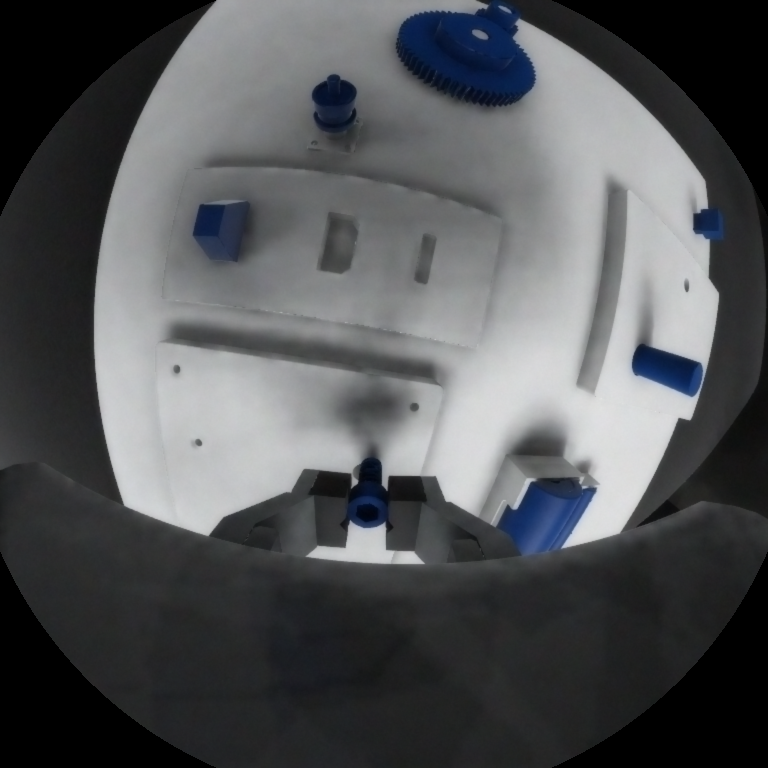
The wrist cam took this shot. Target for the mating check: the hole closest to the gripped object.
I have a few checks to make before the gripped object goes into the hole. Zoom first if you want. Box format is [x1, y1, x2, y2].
[290, 410, 410, 530]
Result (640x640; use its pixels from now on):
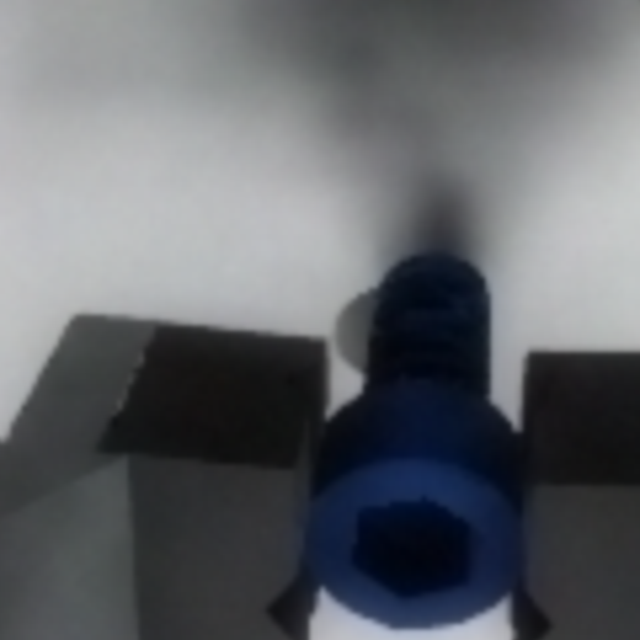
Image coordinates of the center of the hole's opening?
x=390, y=333
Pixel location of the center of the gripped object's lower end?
x=433, y=298
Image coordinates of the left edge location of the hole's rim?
x=335, y=340
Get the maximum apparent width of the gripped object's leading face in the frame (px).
115
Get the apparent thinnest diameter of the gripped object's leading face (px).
98
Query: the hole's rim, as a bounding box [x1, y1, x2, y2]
[335, 287, 445, 378]
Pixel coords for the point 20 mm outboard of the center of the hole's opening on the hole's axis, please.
x=410, y=512
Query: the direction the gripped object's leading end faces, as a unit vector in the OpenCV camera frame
[0.00, -0.23, 0.97]
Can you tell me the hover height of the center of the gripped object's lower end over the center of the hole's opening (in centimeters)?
0.3
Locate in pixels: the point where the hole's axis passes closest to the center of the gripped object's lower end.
x=393, y=355
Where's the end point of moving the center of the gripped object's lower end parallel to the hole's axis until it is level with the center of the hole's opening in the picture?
x=430, y=276
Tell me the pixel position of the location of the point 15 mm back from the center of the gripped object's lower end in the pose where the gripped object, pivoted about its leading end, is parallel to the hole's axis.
x=453, y=428
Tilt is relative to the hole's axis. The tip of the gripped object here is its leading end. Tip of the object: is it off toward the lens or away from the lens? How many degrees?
Away from the lens, 4°
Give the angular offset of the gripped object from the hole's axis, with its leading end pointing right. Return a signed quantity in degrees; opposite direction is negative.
6
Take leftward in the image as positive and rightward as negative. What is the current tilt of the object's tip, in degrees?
-6°
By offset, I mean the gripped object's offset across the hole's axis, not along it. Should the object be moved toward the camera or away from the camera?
away from the camera
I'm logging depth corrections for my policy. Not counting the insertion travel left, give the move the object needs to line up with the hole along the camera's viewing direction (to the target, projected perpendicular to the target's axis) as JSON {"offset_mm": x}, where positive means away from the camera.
{"offset_mm": 5}
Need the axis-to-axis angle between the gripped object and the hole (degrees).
8
